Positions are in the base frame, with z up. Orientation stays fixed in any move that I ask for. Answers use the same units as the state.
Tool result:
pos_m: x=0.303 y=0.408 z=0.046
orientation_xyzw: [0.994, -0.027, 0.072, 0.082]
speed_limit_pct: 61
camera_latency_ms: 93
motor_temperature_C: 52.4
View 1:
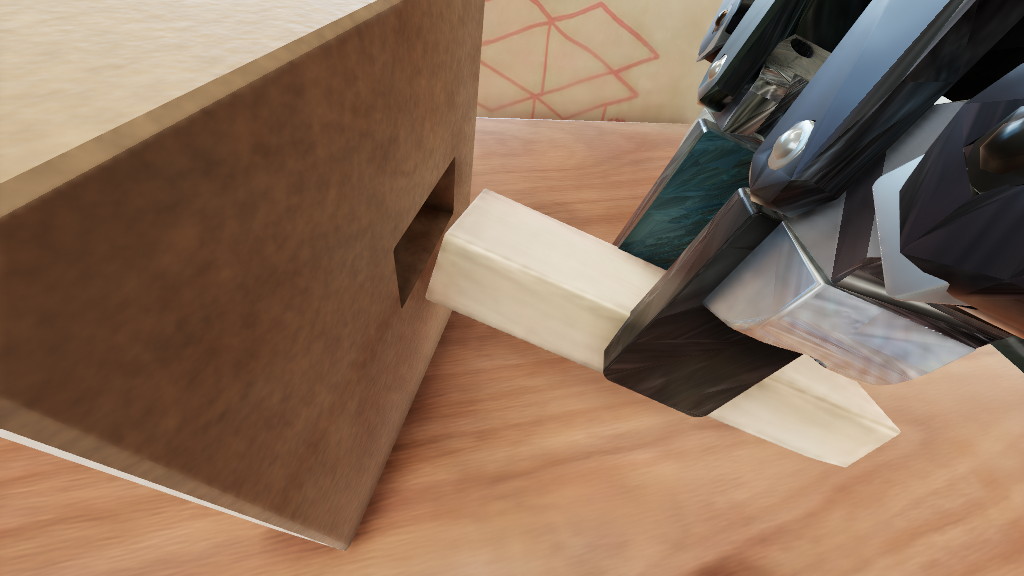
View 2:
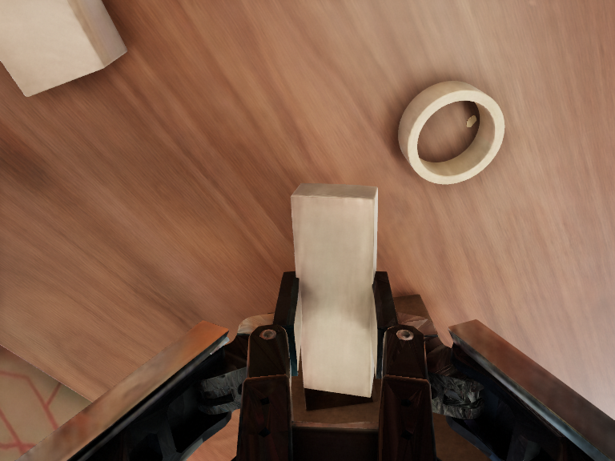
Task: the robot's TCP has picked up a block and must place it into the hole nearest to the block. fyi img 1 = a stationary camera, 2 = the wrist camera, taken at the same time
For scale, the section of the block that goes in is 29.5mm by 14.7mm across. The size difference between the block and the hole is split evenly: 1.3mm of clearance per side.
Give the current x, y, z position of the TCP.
x=0.303 y=0.408 z=0.046
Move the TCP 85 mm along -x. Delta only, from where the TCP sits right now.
x=-0.085 y=0.000 z=0.000
